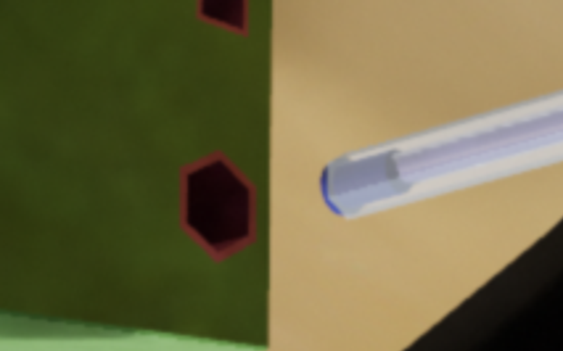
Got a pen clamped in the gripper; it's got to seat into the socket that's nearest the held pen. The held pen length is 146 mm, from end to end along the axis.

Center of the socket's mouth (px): [218, 205]
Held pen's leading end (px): [337, 192]
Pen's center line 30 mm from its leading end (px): [552, 131]
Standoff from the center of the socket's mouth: 15.7 mm
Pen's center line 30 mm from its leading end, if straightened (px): [554, 135]
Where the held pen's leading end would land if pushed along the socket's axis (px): [232, 219]

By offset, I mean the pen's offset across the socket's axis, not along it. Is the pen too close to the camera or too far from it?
Too far
